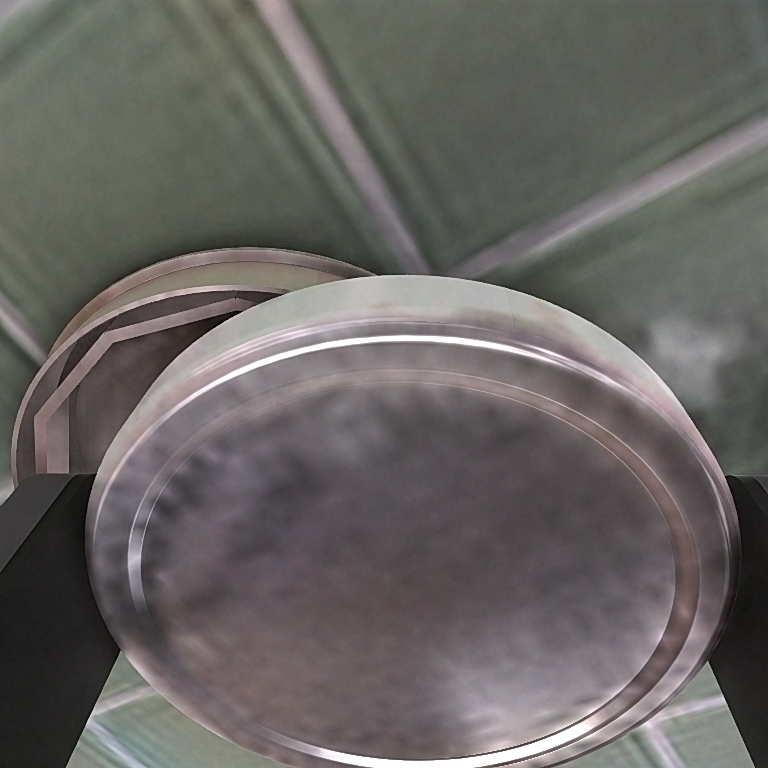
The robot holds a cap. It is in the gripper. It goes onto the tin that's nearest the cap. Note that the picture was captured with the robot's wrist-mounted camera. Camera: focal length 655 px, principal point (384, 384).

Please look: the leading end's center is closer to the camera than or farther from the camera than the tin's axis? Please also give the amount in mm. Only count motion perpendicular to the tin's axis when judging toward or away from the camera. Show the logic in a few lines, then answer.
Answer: Leading end at (406, 549), tin at (265, 518)
Gap along the axis ≈ 7.8 mm
Pushed straight on, it lands at (406, 503)
Its miss has a component of 33.4 px closer to the camera
Scale that way ≈ 6.0 px/mm
Offset = 33.4 / 6.0 = 5.6 mm
Answer: Closer, 5.6 mm
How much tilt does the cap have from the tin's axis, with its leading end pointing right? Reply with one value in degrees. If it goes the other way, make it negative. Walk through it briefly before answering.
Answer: Leading end at (406, 549)
10 mm back along its center line: (404, 620)
If it were straight, that would be at (405, 620)
The difference has a component of 1.7 px left
At about 9.79 px/mm, that's 1.7 / 9.79 = 0.2 mm
Its back end leans asin(0.2 / 10) = 1° that way, so its leading end points right
Answer: 1
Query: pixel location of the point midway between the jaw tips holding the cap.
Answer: (406, 539)
